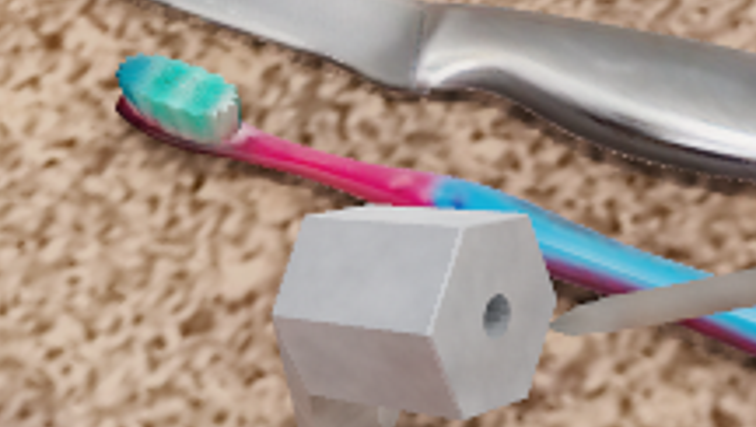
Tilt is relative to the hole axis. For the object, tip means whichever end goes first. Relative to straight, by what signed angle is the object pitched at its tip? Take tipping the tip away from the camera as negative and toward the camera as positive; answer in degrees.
-7°

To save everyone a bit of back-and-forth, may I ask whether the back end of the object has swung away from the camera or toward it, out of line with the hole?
Toward

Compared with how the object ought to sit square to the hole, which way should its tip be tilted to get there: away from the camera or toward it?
Toward it

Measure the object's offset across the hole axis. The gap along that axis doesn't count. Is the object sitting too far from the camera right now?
Yes

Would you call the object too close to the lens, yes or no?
No

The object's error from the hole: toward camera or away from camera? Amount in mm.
Away from camera, 7.3 mm.

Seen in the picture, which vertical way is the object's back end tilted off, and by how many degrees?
Up, 14°

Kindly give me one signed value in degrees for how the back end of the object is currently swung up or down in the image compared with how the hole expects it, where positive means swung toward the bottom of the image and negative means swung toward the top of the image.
-14°
